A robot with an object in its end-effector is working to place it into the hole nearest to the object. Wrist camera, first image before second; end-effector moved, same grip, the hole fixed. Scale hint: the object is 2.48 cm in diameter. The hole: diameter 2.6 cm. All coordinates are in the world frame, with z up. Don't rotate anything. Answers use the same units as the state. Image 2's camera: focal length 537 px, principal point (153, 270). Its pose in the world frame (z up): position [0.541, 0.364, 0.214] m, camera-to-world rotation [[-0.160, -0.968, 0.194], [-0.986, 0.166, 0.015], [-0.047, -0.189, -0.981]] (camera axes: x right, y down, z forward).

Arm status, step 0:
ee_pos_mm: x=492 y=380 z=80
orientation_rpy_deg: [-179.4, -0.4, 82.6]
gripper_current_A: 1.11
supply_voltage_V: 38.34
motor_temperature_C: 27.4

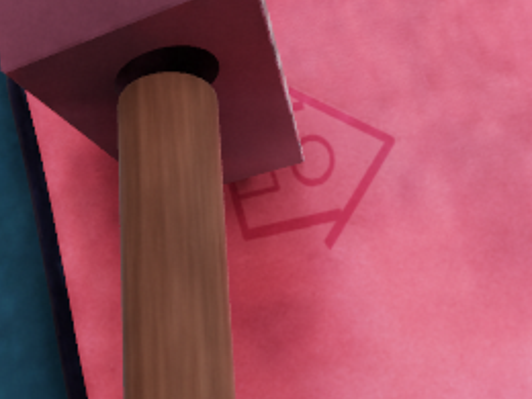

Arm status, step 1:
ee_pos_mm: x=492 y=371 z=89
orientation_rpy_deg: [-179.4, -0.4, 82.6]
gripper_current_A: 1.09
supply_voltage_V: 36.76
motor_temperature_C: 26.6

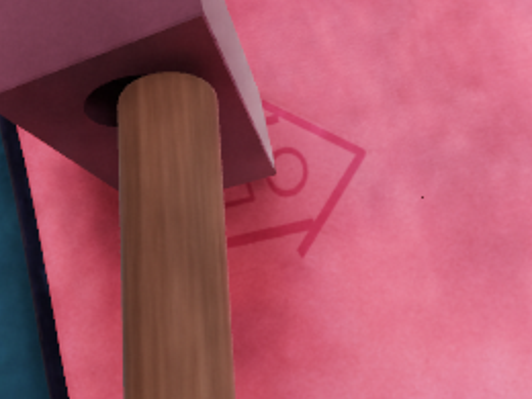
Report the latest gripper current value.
1.09 A
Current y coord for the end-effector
371 mm
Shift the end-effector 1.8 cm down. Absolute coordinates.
x=492 y=371 z=71
